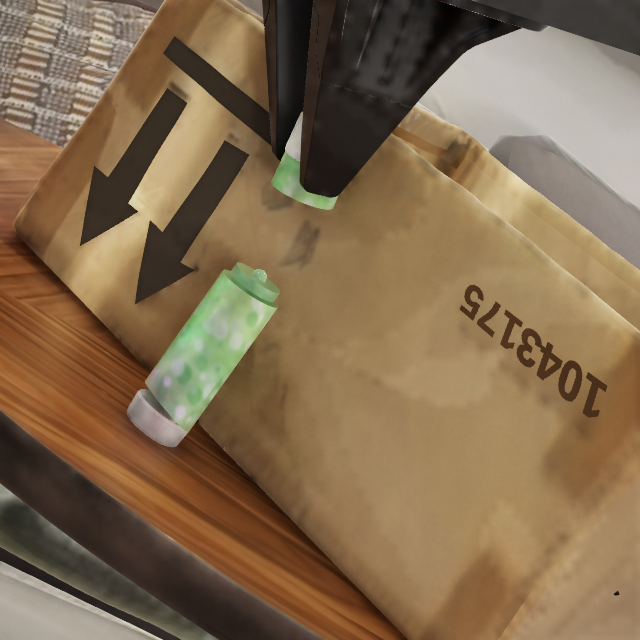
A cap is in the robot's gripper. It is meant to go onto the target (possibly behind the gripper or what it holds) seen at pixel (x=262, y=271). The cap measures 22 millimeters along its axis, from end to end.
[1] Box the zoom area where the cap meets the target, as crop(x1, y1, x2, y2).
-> crop(210, 180, 370, 340)
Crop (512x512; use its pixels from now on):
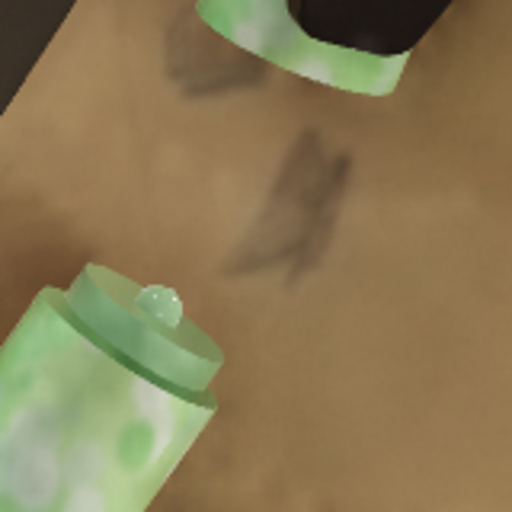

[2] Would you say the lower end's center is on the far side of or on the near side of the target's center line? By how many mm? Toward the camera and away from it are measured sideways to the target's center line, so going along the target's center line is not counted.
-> 2.5 mm to the far side

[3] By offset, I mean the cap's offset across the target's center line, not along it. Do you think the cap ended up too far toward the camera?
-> No

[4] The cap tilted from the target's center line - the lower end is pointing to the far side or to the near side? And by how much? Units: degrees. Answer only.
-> 5 deg to the far side

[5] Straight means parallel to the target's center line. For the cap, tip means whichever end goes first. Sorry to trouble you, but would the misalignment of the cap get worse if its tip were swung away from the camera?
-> Yes

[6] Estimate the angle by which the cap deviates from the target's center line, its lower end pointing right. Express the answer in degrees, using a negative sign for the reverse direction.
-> 10

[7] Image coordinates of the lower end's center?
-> (294, 48)

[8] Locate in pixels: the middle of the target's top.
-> (169, 292)

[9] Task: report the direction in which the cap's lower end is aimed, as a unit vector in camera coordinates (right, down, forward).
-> [-0.40, 0.87, 0.29]

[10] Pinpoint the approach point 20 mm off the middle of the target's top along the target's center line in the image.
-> (296, 106)

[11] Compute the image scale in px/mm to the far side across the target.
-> 2.2

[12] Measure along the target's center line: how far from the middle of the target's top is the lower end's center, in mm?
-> 23.8 mm

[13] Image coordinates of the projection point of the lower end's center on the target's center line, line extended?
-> (320, 70)
